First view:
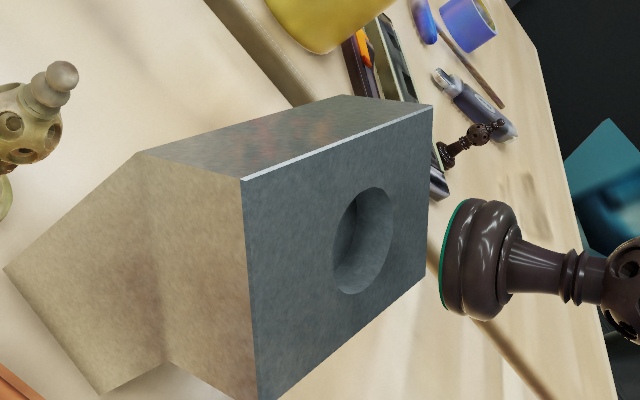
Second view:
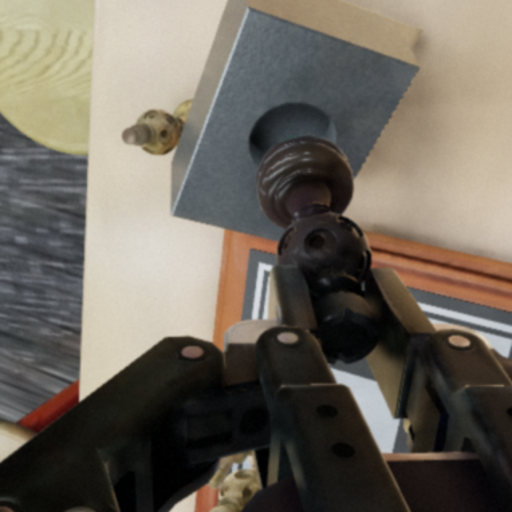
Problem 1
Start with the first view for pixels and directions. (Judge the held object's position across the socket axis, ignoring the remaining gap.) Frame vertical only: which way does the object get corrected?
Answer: Toward the bottom

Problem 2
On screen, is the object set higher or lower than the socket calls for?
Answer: higher

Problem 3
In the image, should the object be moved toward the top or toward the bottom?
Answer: Bottom

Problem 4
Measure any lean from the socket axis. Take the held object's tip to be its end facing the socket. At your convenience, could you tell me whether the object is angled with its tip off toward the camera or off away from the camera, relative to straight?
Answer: Toward

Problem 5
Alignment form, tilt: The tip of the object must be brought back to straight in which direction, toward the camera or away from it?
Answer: The tip must be brought back 3° away from the camera.

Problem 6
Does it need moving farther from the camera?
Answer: No.

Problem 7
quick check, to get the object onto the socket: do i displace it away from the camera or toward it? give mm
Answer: toward the camera, 2.6 mm

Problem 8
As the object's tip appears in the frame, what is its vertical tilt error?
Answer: Tip tilted down

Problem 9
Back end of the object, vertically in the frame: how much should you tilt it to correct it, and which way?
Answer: 5°, down

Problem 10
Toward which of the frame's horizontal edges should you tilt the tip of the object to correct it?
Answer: Toward the top edge
